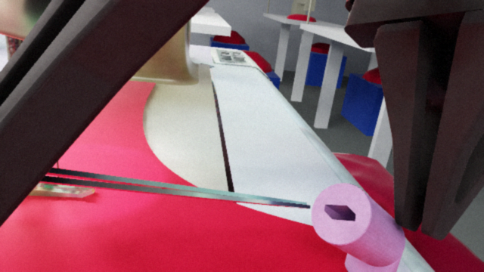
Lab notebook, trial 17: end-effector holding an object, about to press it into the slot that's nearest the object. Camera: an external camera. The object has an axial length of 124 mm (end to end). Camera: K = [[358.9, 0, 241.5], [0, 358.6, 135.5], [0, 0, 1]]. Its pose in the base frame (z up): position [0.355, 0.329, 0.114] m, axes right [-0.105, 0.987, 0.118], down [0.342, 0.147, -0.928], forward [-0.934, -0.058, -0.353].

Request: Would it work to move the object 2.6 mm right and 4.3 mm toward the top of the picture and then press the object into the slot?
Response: No. Tilt the object's tail end 10° right and 11° toward the top of the picture, pivoting on its leading end. Then make that move, and guide it straight in.

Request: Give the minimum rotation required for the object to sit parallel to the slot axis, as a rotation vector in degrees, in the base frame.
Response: [-11, -10, 0]

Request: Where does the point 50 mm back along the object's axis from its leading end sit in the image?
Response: (166, 189)

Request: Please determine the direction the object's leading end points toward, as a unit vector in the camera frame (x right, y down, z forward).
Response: [0.72, 0.20, 0.66]

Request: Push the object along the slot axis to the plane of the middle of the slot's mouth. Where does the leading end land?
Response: (334, 225)
